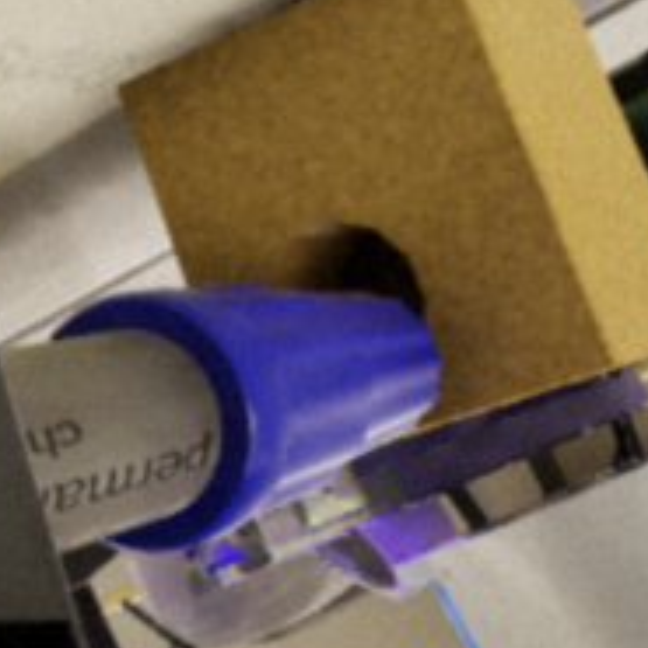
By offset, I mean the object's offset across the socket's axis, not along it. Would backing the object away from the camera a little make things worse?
No

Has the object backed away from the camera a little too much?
No

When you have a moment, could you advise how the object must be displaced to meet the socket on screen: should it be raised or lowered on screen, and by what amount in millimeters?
Raised, 5.8 mm

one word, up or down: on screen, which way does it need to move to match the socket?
up

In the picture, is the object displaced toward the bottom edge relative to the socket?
Yes
